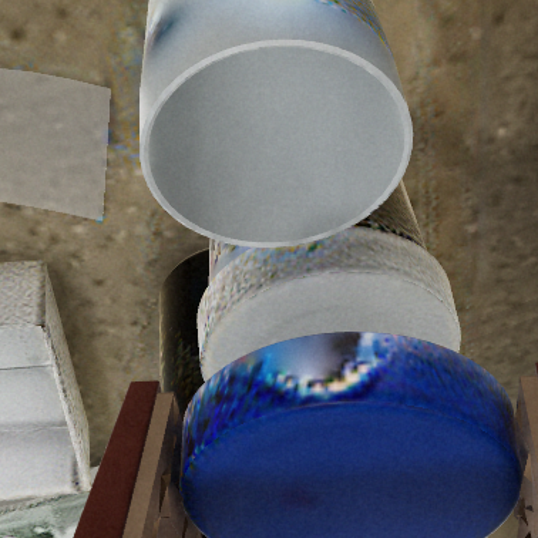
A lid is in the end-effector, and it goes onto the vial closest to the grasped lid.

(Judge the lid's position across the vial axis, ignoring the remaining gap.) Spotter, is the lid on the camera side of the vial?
No

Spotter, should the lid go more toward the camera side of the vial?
Yes

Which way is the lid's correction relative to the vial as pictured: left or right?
Left

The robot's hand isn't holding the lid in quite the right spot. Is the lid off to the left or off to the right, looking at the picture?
It's off to the right.

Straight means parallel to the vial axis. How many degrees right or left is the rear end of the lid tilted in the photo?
6° left.

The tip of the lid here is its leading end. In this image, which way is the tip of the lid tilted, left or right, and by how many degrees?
Right, 6 degrees

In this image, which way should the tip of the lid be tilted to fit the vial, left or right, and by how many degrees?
Left, 6 degrees
